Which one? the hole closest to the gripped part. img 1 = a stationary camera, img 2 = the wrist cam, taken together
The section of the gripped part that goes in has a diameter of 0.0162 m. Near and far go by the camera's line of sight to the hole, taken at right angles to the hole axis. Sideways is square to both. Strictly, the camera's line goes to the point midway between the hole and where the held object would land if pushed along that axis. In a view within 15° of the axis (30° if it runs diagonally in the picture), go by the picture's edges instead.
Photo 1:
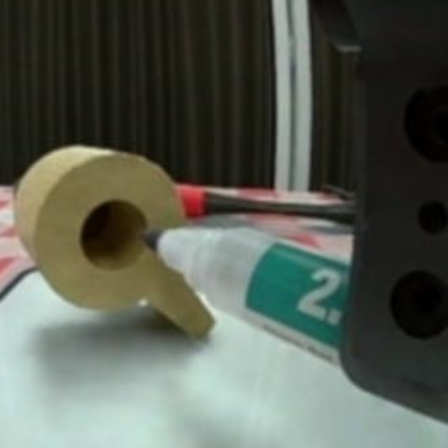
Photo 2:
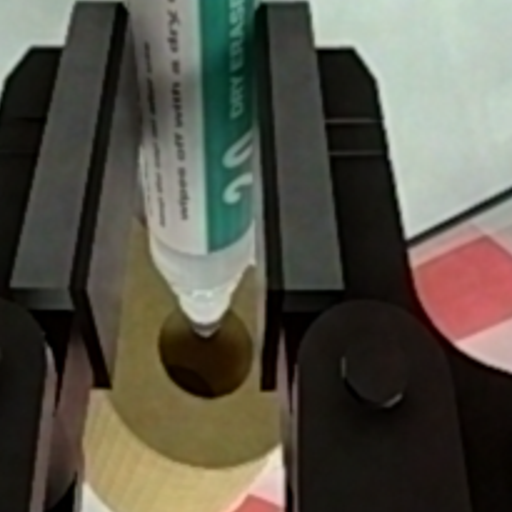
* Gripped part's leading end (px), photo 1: (143, 234)
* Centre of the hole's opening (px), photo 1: (115, 235)
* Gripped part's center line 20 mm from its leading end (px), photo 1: (207, 259)
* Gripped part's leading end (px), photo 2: (206, 331)
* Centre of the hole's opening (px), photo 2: (206, 347)
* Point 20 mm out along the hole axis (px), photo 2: (232, 293)
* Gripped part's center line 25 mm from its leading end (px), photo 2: (202, 248)
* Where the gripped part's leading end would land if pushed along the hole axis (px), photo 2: (192, 360)
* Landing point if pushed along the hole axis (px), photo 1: (124, 224)
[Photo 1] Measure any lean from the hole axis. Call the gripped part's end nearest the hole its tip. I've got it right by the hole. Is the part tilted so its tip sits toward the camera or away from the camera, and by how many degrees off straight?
Tip toward the camera, 13°
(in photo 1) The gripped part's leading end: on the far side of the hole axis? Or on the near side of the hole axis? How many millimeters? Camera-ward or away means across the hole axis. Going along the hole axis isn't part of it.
0.6 mm to the far side
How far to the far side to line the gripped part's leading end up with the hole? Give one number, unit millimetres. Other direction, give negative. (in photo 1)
-0.6
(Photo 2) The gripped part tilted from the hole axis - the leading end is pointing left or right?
Right
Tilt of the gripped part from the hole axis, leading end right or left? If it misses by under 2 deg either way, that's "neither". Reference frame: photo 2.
Right
